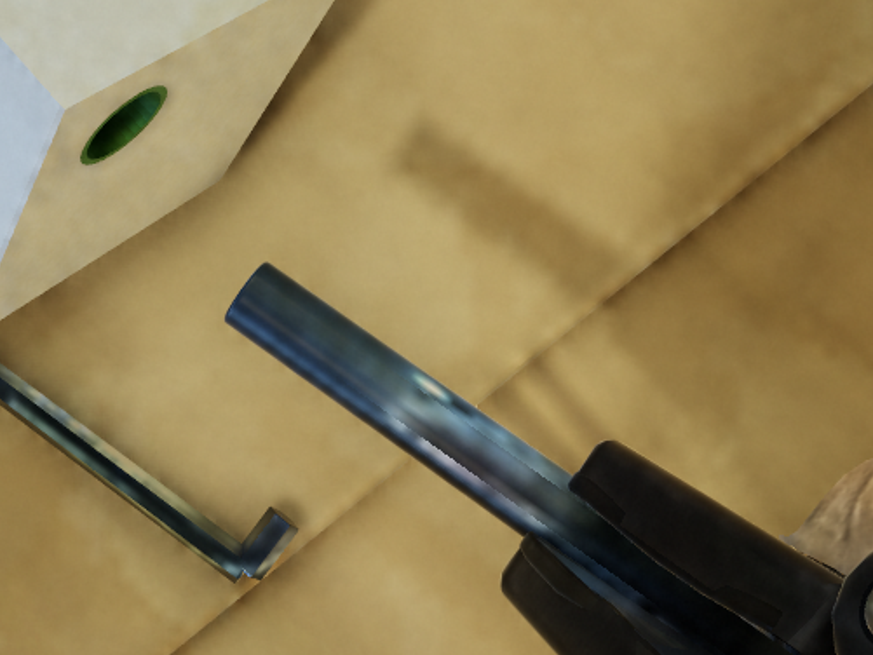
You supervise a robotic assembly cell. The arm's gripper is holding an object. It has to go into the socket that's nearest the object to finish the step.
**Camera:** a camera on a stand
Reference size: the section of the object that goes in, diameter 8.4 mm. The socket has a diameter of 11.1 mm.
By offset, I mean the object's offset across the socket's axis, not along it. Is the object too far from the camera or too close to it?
Too far from the camera, by 2.2 mm.
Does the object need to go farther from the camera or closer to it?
Closer to the camera, by 2.2 mm.
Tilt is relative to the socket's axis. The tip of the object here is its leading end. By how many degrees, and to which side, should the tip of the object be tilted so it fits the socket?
13° to the right
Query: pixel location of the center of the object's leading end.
(244, 290)
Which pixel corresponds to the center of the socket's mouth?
(124, 125)
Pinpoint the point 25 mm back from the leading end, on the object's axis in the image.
(434, 425)
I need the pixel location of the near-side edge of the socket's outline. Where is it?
(114, 114)
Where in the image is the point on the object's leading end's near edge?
(241, 287)
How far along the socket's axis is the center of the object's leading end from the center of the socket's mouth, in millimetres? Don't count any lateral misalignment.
23.1 mm
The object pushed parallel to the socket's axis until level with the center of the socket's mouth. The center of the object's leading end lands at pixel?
(113, 143)
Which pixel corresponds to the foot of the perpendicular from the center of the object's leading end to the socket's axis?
(257, 274)
